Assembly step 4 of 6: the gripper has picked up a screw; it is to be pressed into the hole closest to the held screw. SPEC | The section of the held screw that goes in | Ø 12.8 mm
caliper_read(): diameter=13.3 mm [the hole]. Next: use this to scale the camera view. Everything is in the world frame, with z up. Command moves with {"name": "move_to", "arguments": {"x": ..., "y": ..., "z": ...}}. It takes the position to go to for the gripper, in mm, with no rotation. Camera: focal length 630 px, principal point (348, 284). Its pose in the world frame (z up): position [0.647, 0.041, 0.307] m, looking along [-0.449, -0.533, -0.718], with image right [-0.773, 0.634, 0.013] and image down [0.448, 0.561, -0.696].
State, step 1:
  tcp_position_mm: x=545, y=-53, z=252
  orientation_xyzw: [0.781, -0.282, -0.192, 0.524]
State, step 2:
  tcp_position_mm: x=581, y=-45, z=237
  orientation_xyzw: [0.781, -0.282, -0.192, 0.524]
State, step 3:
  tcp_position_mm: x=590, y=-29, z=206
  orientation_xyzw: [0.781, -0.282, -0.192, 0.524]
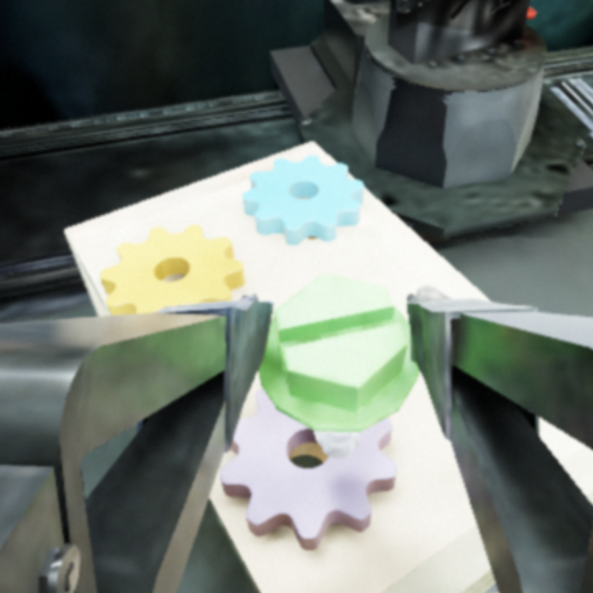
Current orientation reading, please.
[0.781, -0.282, -0.192, 0.524]
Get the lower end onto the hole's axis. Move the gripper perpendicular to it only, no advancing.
{"name": "move_to", "arguments": {"x": 593, "y": -40, "z": 206}}
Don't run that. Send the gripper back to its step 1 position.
{"name": "move_to", "arguments": {"x": 545, "y": -53, "z": 252}}
